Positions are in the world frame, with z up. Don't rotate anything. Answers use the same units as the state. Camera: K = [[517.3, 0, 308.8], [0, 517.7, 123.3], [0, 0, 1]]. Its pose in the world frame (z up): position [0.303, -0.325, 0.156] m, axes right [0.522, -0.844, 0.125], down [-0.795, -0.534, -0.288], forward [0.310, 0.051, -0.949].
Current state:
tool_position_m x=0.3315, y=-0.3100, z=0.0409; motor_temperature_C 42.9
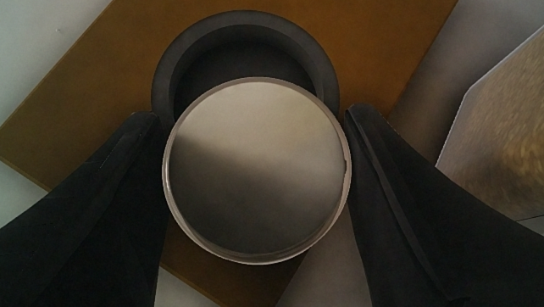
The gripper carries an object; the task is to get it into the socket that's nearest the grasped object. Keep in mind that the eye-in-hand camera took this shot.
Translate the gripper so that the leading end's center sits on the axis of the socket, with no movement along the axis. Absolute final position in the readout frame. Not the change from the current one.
x=0.3494, y=-0.2946, z=0.0409
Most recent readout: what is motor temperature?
42.9 C
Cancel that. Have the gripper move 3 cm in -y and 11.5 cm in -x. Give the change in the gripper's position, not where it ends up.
x=-0.1150, y=-0.0300, z=0.0000
